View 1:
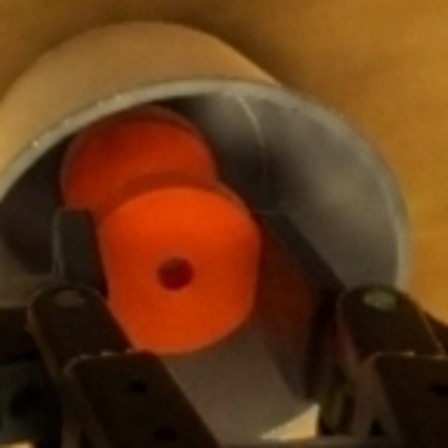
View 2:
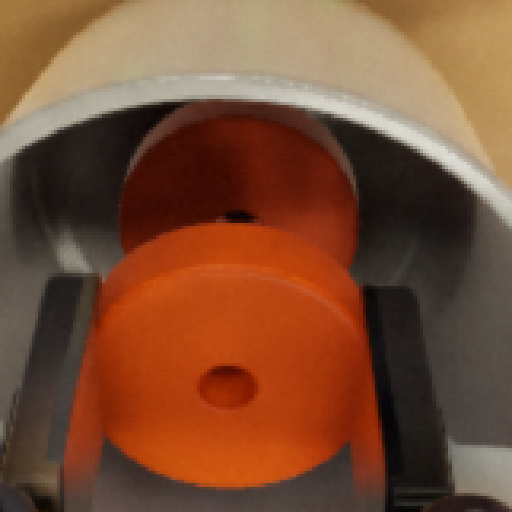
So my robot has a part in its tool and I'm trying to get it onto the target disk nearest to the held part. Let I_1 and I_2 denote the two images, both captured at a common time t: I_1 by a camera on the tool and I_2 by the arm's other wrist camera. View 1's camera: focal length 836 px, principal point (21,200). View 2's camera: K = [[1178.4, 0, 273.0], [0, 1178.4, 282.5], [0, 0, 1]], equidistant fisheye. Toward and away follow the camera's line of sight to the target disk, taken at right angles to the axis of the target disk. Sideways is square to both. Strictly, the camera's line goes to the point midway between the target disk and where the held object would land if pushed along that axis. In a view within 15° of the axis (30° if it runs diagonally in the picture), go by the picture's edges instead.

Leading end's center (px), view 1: (165,252)
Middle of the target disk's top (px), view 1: (141,191)
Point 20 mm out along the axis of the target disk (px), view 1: (158,232)
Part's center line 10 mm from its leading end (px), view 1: (174,274)
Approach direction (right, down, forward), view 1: [-0.05, -0.46, 0.89]
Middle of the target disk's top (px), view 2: (238,230)
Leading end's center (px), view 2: (229,337)
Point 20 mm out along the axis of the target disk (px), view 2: (231,300)
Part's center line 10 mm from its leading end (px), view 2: (228,388)
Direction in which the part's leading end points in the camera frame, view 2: [-0.01, -0.59, 0.81]
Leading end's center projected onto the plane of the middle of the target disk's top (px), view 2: (239,231)
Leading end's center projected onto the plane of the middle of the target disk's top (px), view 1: (141,190)
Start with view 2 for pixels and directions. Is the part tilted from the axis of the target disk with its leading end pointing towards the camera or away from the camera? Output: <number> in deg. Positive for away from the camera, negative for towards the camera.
-5.1
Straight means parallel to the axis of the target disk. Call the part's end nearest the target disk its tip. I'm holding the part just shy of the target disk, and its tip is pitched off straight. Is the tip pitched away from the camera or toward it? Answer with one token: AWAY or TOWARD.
TOWARD
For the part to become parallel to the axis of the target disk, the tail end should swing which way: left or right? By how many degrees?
Left, 2.3 degrees
